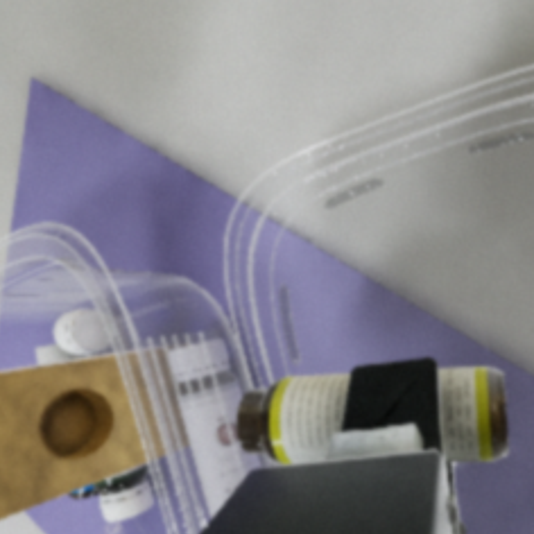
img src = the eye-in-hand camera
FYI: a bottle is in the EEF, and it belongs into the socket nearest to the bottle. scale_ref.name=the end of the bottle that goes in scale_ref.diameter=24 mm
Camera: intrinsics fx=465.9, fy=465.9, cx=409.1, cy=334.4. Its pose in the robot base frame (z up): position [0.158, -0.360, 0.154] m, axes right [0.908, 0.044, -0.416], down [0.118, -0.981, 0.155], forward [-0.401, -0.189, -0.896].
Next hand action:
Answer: Swing the bottle's rear end 15° to the near side, pivoting on its leading end. Then push it straight in.

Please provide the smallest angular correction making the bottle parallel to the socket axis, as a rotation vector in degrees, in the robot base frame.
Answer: [3, -15, 3]

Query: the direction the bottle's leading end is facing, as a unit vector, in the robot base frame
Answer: [-0.96, -0.14, 0.26]

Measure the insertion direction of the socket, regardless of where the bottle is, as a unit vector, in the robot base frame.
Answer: [-0.98, -0.20, 0.00]
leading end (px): [254, 421]
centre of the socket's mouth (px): [78, 423]
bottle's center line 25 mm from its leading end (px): [338, 418]
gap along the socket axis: 84.1 mm
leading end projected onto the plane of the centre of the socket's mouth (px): [78, 422]
